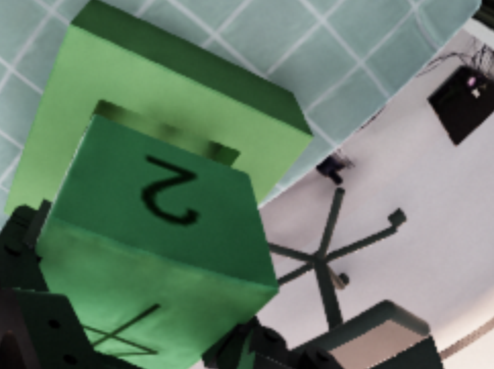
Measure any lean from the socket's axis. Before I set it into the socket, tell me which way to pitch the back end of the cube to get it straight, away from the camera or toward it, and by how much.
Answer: Away from the camera by 6°

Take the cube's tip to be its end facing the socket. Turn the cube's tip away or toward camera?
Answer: toward

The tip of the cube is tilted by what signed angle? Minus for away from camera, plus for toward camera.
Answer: -6°

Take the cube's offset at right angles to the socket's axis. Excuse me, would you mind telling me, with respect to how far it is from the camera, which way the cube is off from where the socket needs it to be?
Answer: Too near the camera
